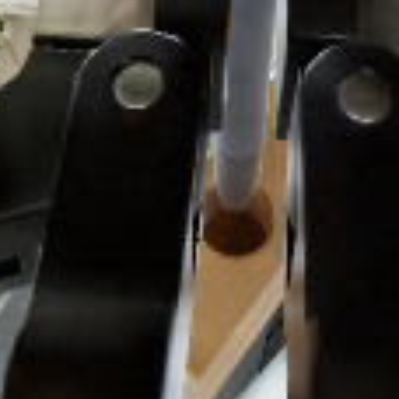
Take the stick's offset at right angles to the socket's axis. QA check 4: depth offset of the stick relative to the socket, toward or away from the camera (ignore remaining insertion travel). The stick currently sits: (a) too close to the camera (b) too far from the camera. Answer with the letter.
b
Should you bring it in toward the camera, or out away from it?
In toward the camera
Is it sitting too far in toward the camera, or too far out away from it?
Too far out away from it
